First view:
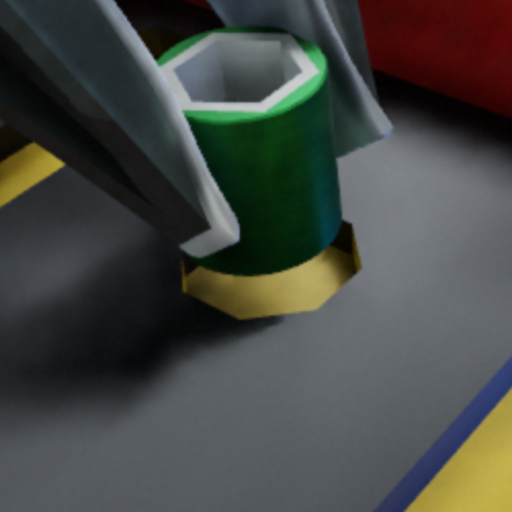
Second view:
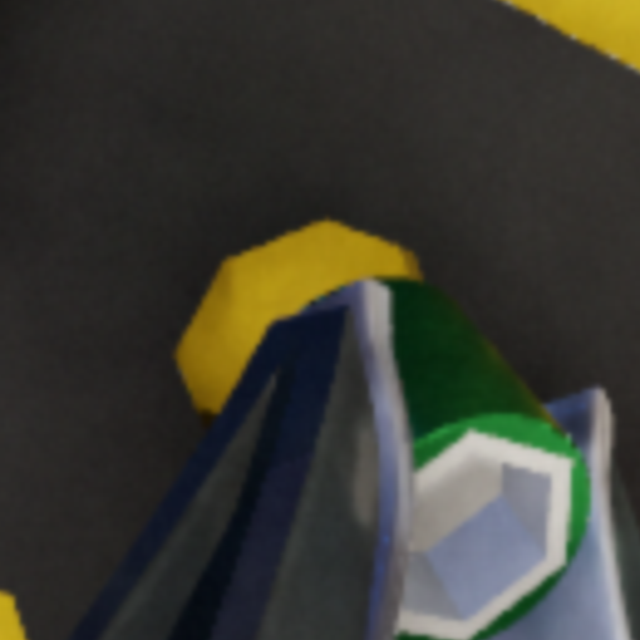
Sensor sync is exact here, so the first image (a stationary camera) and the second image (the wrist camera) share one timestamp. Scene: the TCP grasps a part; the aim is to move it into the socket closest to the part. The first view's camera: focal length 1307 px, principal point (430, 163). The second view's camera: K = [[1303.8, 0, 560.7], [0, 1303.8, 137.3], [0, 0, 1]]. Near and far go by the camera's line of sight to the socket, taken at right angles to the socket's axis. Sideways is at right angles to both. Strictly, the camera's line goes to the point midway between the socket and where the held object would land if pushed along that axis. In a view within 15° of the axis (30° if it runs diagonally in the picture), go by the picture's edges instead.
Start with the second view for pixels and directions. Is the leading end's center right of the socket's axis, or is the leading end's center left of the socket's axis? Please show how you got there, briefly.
Leading end at (366, 382), socket at (312, 344)
Gap along the axis ≈ 8.1 mm
Pushed straight in, it lands at (340, 341)
Its miss has a component of 25.3 px right
Scale that way ≈ 10.57 px/mm
Offset = 25.3 / 10.57 = 2.4 mm
Answer: Right
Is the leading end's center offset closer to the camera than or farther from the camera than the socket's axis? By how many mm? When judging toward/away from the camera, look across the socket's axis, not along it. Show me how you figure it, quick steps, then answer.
The second view: leading end at (366, 382), socket at (312, 344)
The first view: leading end at (259, 222), socket at (270, 256)
Let g be the gap along the axis, d the offset away from the second view's camera, and s the offset to the right in the second view
s ≈ 2.4 mm
In the second view it looks 5.6 mm out along the axis: 0.54 g + 0.84 d - 0.01 s = 5.6
In the first view it looks 4.6 mm out along the axis: 0.77 g - 0.12 d - 0.62 s = 4.6
Solving: g = 8.1 mm, d = 1.5 mm
Answer: Farther, 1.5 mm
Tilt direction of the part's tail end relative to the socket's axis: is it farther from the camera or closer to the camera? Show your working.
If it were straight, the part would be seen about 36° from end-on
It's seen about 37° from end-on
Its tail end leans 37 - 36 = 1° farther from the camera, so its leading end points closer to the camera
Answer: Farther
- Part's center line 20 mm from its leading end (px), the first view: (241, 97)
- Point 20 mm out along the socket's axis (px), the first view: (258, 137)
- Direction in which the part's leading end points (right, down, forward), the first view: [0.03, 0.80, 0.60]
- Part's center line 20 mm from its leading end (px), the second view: (448, 509)
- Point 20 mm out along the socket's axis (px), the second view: (378, 455)
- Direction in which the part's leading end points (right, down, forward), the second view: [-0.45, -0.36, 0.82]
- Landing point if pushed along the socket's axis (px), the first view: (264, 269)
